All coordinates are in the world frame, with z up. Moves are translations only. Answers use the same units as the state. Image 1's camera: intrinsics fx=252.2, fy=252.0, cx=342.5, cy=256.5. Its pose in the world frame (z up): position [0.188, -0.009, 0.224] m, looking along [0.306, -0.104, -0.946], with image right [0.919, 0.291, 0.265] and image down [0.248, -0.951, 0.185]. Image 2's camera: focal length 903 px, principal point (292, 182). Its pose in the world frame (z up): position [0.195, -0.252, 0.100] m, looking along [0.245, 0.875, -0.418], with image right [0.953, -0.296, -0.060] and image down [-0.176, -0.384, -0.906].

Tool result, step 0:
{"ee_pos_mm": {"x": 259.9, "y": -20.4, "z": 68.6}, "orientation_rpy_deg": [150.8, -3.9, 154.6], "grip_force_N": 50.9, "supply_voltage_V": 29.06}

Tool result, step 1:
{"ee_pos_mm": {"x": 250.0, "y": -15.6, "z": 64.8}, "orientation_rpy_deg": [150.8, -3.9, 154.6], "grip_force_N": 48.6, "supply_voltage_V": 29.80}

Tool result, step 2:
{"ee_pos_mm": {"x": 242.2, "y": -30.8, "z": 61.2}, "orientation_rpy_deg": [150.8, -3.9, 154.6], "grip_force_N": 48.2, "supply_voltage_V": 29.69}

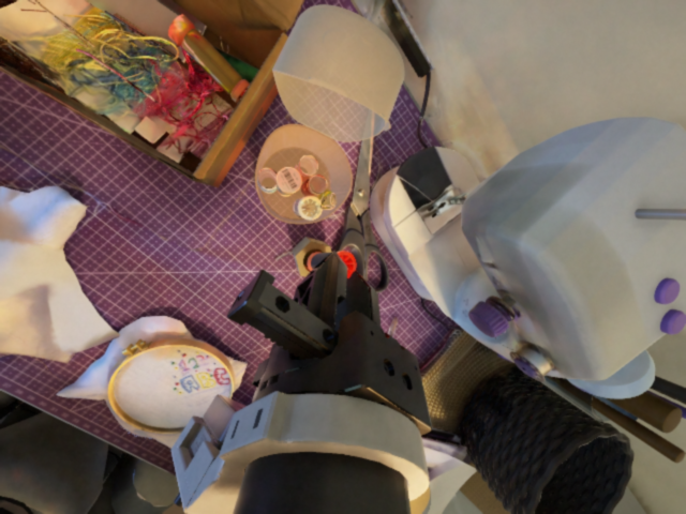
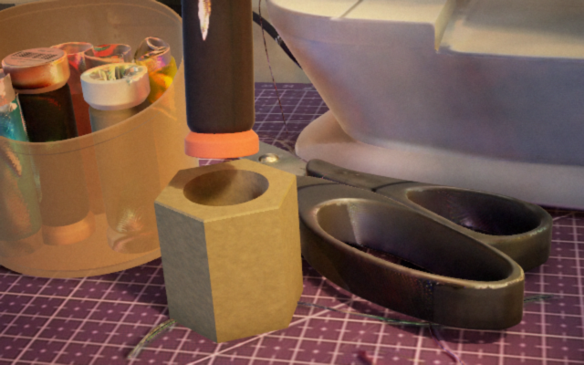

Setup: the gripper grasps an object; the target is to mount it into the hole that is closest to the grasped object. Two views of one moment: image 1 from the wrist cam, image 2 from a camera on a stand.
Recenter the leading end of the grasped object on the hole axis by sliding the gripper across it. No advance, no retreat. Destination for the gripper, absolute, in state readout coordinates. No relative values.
{"x": 242.3, "y": -31.2, "z": 61.2}
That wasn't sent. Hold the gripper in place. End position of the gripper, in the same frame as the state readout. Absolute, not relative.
{"x": 242.2, "y": -30.8, "z": 61.2}
